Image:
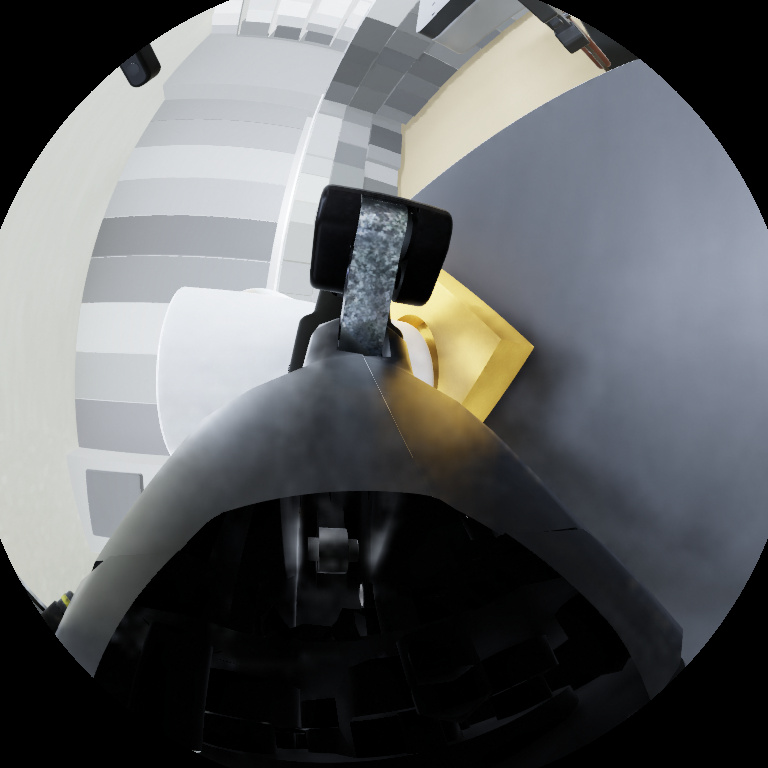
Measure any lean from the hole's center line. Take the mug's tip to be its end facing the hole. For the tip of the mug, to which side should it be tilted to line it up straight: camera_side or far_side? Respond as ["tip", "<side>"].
["tip", "camera_side"]
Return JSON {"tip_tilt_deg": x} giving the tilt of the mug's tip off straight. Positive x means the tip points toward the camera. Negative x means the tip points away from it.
{"tip_tilt_deg": -3}
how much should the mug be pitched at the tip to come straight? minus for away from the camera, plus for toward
+3°
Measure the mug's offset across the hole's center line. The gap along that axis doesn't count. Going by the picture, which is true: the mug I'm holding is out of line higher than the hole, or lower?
lower
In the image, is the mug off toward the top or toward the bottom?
Bottom
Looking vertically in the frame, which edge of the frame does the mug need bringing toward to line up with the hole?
The top edge
